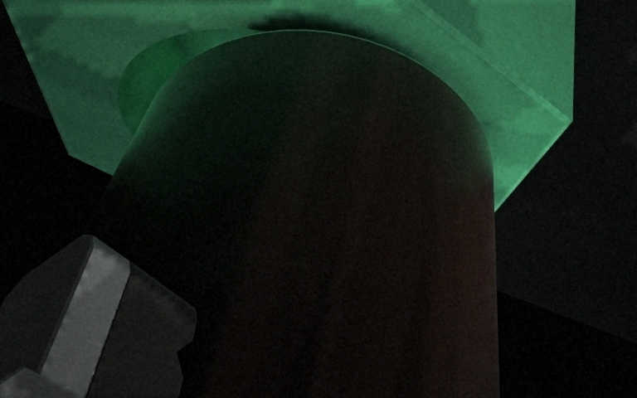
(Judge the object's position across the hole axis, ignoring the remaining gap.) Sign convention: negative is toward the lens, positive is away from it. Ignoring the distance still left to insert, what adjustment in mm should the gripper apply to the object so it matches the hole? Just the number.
11.9
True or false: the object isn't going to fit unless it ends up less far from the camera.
False
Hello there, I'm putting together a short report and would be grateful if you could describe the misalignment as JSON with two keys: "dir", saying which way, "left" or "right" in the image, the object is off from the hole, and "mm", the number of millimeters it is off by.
{"dir": "right", "mm": 11.4}
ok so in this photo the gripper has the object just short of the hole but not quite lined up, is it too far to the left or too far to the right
too far to the right
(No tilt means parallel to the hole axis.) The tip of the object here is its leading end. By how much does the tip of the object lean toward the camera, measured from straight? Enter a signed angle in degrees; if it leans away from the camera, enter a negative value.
-14.5°
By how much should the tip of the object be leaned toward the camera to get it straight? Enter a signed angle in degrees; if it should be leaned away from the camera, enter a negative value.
14.5°
